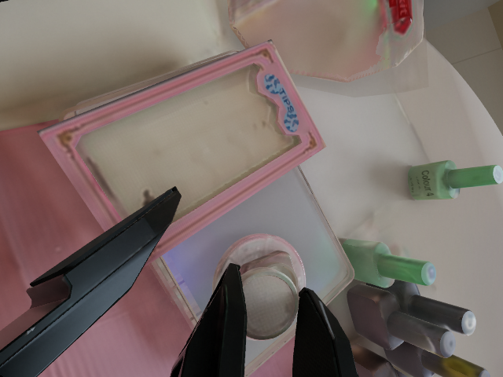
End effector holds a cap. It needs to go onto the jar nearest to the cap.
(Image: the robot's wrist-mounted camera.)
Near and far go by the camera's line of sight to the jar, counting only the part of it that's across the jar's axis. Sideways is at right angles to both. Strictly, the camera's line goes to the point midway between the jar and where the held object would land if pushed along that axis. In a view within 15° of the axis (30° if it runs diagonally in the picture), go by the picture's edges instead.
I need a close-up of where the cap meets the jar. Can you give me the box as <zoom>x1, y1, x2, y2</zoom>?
<zoom>100, 157, 320, 377</zoom>
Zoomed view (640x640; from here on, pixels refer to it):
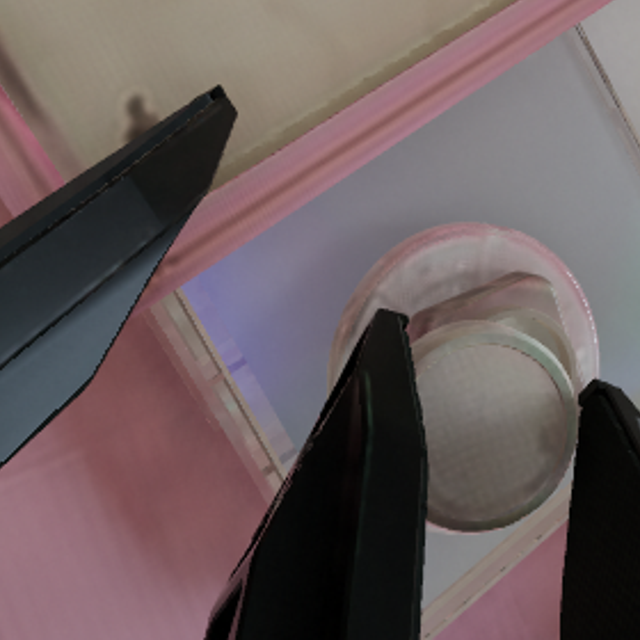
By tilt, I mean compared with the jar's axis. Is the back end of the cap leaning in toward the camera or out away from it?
toward
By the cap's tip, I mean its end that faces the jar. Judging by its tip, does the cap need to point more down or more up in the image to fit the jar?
down
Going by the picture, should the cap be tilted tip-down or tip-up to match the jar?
tip-down
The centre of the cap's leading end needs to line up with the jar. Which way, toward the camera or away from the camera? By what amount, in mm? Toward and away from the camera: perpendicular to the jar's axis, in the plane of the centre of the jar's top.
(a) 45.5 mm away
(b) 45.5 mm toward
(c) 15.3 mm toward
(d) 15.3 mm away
d
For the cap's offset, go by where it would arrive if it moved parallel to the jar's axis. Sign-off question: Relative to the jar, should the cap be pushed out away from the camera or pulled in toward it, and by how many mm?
Out away from the camera, 15.3 mm
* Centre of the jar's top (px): (517, 377)
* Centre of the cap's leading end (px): (470, 418)
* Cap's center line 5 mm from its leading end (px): (480, 428)
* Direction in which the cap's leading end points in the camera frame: [-0.27, 0.08, 0.96]
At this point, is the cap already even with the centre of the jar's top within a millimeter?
No
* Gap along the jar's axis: 17.6 mm
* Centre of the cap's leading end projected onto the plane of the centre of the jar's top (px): (426, 390)
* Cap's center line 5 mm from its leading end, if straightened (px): (485, 427)
